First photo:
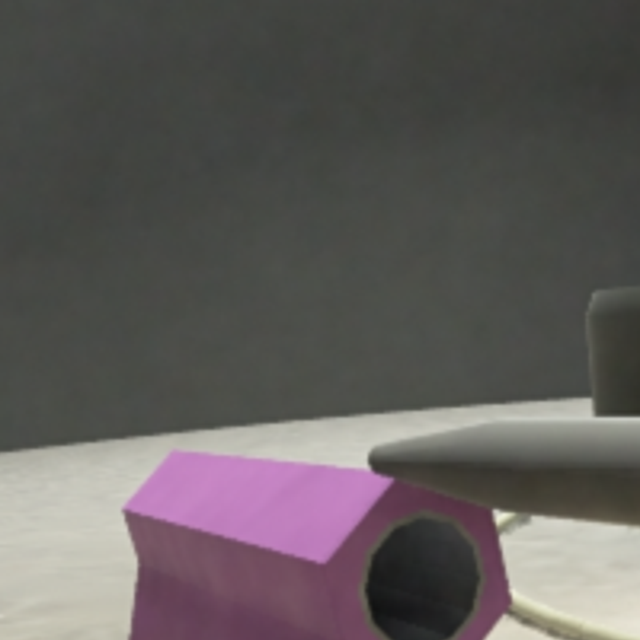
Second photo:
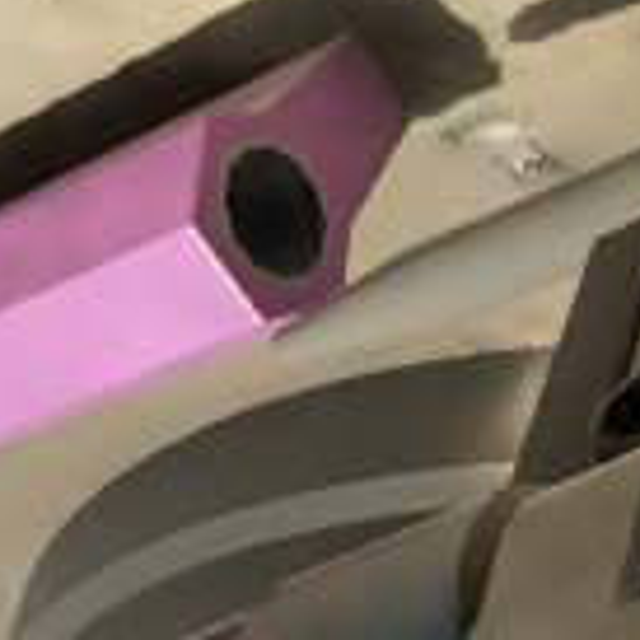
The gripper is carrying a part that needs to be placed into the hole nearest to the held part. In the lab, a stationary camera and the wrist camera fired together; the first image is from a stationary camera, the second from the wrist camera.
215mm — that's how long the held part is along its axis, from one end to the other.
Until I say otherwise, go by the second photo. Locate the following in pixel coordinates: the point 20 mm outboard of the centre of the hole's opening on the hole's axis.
[472, 122]

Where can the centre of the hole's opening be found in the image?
[276, 211]

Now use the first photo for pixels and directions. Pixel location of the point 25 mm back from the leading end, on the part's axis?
[615, 471]

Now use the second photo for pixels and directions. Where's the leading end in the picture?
[284, 346]

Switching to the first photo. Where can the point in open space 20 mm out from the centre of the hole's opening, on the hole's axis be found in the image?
[591, 629]

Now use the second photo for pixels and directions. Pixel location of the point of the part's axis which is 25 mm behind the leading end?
[536, 241]

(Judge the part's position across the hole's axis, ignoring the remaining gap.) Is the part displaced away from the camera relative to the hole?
No

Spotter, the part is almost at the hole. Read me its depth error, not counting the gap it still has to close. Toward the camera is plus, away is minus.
+5.4 mm

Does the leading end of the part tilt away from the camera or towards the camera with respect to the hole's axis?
Away

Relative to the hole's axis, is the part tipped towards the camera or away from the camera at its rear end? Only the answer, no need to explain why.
Towards

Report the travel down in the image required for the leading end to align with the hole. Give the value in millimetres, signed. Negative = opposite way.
-9.1

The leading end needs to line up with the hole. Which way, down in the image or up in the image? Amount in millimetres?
Up, 9.1 mm

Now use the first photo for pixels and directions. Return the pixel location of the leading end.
[381, 459]

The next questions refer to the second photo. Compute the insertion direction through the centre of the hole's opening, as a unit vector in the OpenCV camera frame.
[-0.73, 0.42, 0.54]

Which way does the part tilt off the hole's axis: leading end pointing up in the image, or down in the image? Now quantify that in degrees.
Down, 1°

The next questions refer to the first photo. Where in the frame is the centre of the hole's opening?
[423, 584]

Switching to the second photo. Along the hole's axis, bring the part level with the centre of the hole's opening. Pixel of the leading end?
[275, 350]

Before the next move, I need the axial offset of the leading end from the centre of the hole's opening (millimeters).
0.9 mm

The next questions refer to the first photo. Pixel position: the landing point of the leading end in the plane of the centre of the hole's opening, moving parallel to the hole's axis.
[375, 459]

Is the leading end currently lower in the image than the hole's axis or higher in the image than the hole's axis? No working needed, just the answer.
Higher

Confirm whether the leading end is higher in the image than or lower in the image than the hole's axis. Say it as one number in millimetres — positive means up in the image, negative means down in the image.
+8.6
